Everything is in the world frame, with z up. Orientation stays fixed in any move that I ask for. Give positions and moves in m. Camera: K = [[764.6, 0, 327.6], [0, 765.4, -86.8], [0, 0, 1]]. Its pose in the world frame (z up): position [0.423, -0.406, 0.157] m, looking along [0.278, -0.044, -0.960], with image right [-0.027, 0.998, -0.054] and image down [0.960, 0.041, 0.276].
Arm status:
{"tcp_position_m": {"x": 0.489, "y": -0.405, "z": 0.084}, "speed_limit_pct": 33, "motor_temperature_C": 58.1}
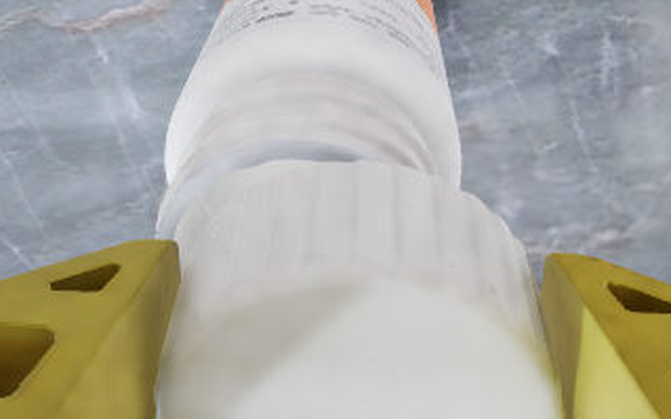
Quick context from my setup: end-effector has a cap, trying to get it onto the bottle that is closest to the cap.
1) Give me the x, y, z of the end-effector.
{"x": 0.489, "y": -0.405, "z": 0.084}
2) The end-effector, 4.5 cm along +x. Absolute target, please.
{"x": 0.534, "y": -0.405, "z": 0.084}
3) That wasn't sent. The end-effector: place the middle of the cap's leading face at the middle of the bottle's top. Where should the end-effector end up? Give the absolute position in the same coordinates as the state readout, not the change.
{"x": 0.487, "y": -0.412, "z": 0.082}
